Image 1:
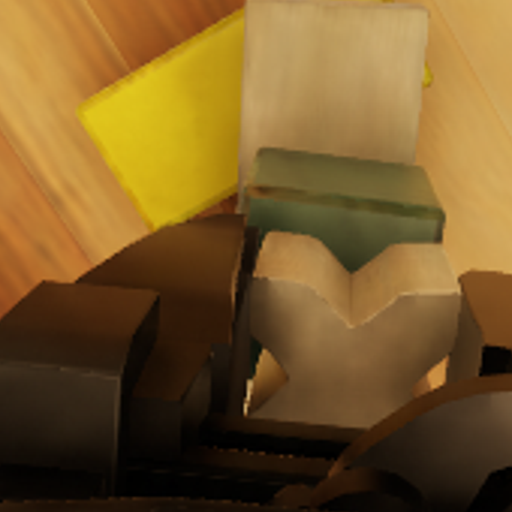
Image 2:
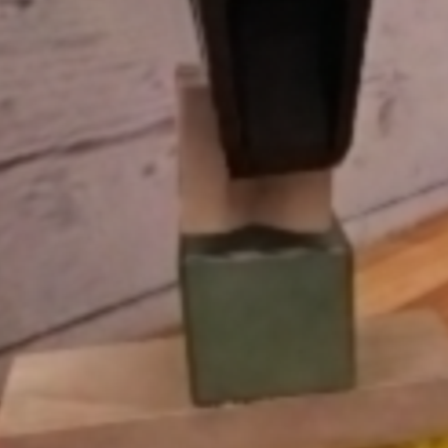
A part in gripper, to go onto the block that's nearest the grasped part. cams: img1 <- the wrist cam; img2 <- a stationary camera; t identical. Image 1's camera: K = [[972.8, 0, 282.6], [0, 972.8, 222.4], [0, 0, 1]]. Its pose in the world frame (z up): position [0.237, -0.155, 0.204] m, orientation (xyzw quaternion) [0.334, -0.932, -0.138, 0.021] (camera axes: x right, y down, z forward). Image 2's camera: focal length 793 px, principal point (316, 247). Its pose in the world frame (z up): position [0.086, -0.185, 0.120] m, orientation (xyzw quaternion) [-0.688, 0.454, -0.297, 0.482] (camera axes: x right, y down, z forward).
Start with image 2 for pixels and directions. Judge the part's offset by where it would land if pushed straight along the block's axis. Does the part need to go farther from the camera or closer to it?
Farther from the camera, by 2.5 mm.

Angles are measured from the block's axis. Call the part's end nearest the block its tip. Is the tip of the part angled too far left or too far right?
Too far left

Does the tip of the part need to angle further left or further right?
Further right

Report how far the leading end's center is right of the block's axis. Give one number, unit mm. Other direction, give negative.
-1.8

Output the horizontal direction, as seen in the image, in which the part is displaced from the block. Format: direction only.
left

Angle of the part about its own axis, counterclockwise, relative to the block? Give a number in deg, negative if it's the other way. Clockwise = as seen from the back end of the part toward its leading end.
2.4

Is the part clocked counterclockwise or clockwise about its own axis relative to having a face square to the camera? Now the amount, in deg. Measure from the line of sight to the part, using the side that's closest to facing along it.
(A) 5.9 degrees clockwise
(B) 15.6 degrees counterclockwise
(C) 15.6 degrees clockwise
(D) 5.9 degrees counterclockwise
D
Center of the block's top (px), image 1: (331, 298)
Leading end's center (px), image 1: (346, 321)
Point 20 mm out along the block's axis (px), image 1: (330, 354)
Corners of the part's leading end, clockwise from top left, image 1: (266, 227), (444, 243), (424, 412), (253, 395)
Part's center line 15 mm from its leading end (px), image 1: (346, 357)
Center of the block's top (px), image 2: (260, 223)
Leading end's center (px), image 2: (249, 211)
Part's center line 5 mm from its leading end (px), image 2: (250, 184)
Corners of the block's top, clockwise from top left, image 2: (179, 205), (329, 195), (355, 245), (175, 258)
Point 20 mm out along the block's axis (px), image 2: (254, 115)
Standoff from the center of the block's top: 3.2 mm
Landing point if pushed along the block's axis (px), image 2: (250, 228)
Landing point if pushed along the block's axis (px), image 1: (346, 313)

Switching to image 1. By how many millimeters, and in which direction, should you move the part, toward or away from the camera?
2.2 mm toward the camera

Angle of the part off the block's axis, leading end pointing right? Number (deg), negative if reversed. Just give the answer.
0.4
